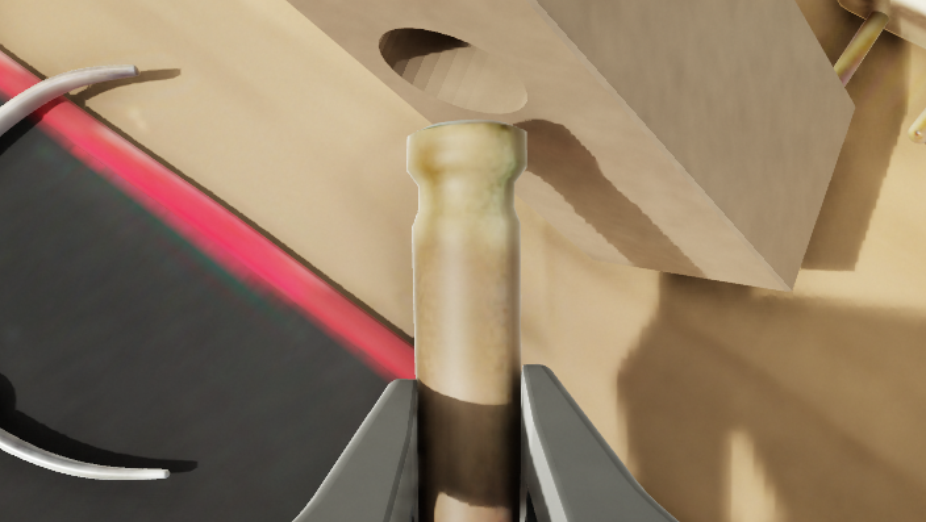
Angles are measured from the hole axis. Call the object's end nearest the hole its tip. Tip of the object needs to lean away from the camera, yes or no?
Yes

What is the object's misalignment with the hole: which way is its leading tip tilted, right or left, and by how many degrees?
Left, 26 degrees

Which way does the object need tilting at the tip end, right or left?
Right

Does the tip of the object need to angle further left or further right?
Further right

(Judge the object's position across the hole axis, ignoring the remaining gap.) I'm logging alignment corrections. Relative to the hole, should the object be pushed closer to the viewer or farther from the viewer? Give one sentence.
It should be pushed farther from the viewer.

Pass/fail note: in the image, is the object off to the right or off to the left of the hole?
Off to the right

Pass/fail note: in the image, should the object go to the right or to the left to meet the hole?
To the left
